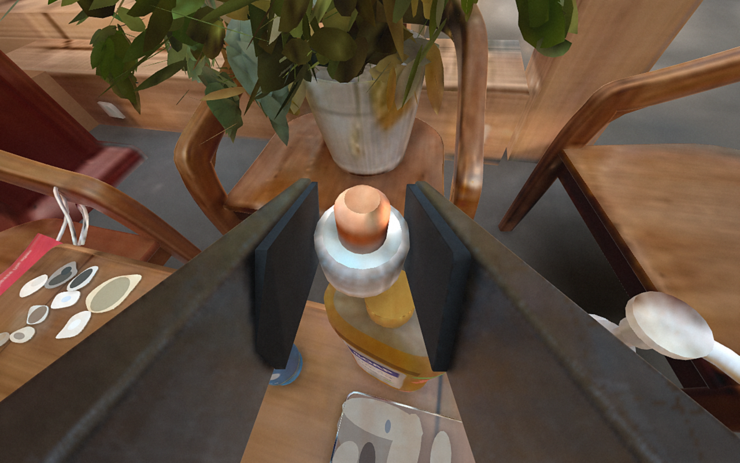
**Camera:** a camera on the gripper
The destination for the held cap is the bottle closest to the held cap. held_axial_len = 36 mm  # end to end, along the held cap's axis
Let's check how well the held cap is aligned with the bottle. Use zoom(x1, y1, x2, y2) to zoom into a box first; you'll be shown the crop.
zoom(250, 140, 450, 340)
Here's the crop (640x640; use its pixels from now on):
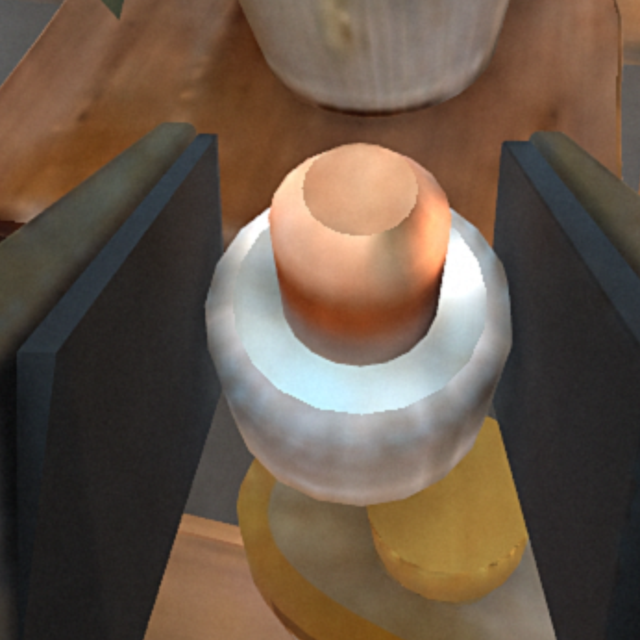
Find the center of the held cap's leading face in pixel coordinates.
(360, 375)
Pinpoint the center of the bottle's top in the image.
(449, 485)
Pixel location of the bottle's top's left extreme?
(363, 492)
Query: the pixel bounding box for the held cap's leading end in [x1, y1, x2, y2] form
[230, 264, 490, 505]
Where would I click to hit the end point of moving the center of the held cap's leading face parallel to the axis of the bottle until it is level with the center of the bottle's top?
(377, 469)
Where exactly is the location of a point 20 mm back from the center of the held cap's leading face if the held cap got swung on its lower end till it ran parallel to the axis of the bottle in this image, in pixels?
(342, 276)
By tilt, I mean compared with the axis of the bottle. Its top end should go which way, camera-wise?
Away from the camera.
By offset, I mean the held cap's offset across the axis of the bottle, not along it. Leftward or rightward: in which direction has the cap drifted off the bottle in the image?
Leftward
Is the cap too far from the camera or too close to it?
Too far from the camera, by 3 mm.
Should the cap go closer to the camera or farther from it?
Closer
